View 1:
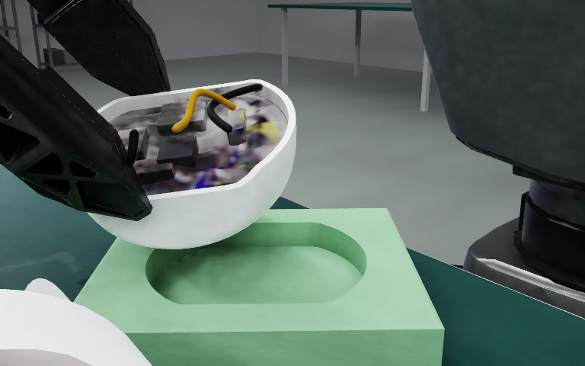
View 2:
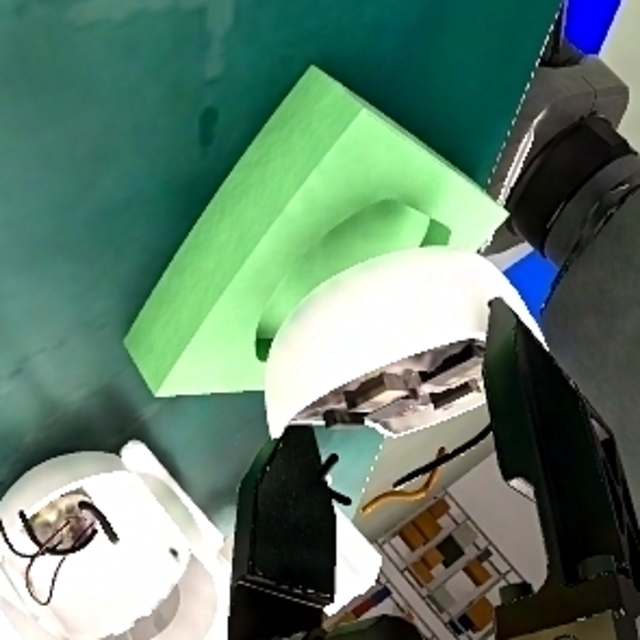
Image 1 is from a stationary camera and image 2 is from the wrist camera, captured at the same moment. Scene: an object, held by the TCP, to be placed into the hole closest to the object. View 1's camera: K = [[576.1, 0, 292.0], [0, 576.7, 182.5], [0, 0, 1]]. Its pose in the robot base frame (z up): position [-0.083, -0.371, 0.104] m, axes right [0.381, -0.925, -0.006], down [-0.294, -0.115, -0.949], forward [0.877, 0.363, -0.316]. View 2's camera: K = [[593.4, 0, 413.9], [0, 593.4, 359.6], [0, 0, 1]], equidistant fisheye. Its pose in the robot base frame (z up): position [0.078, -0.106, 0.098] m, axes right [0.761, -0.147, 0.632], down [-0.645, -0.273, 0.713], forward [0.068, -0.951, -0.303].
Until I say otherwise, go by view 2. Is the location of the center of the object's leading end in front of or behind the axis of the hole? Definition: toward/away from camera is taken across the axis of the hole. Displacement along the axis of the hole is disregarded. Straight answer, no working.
in front

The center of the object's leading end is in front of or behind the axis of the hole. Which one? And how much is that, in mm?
in front, 24.8 mm
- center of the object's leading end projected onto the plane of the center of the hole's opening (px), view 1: (200, 245)
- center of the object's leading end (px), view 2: (387, 304)
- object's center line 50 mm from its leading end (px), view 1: (162, 74)
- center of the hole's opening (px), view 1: (257, 257)
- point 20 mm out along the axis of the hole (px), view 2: (396, 332)
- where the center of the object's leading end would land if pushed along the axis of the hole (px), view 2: (343, 256)

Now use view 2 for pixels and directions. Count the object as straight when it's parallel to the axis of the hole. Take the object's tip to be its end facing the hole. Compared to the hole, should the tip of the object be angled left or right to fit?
Left.
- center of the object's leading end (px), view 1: (197, 193)
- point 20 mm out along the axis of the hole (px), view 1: (255, 206)
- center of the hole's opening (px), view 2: (359, 290)
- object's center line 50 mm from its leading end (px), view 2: (448, 473)
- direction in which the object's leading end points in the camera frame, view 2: [-0.33, -0.90, 0.30]
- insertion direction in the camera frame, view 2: [-0.63, -0.71, 0.30]

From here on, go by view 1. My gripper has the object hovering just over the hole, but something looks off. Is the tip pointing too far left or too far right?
Too far right.
